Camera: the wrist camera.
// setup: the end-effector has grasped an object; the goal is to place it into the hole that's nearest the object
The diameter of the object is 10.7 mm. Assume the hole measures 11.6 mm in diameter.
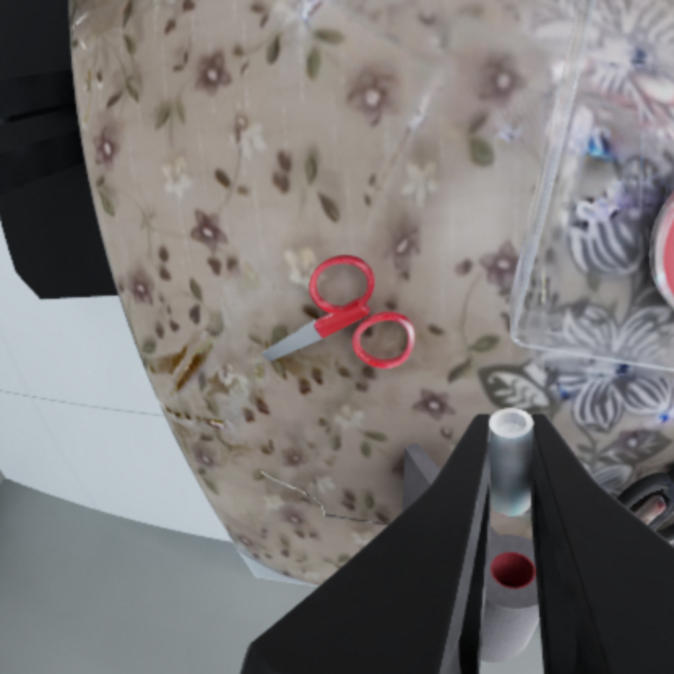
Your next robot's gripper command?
Swing the object's back end 8° right and 5° away from the camera, pivoting on its leading end. Move the object 5.8 mm right and 3.8 mm toward the camera. Then slide it straight in.
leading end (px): (510, 502)
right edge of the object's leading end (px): (531, 506)
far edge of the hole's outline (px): (517, 554)
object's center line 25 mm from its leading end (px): (511, 433)
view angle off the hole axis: 34°
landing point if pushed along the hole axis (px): (496, 554)
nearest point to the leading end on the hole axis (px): (529, 519)
